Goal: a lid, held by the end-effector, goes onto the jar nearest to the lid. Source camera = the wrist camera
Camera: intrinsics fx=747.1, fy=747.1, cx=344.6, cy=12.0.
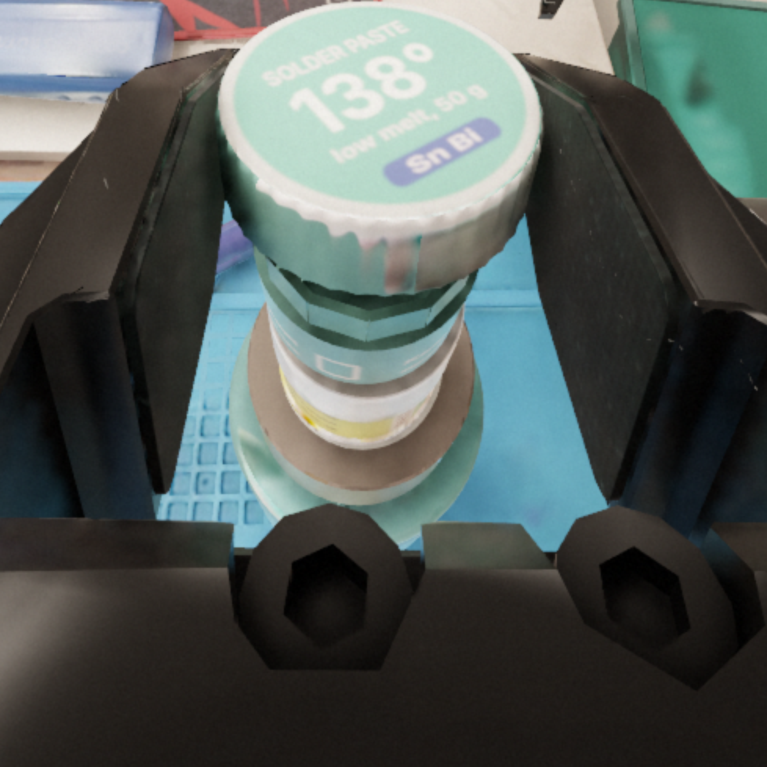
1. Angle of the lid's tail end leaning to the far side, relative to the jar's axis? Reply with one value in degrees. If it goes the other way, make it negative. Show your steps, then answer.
If it were straight, the lid would be seen about 28° from end-on
It's seen about 43° from end-on
Its tail end leans 43 - 28 = 15° to the far side, so its lower end points to the near side
=> +15

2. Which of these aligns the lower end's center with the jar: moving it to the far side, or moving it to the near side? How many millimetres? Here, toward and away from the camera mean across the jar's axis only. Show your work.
Lower end at [374, 163], jar at [370, 204]
Gap along the axis ≈ 15.3 mm
Pushed straight on, it lands at [368, 215]
Its miss has a component of 11.0 px to the near side
Scale that way ≈ 6.62 px/mm
Offset = 11.0 / 6.62 = 1.7 mm
=> 1.7 mm to the far side
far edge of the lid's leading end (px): [385, 67]
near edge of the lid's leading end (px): [359, 297]
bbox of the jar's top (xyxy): [255, 106, 483, 322]
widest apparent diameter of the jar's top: 228 px
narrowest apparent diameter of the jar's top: 210 px
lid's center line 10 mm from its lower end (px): [378, 104]
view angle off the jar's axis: 25 degrees
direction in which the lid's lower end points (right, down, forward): [-0.03, 0.81, 0.58]
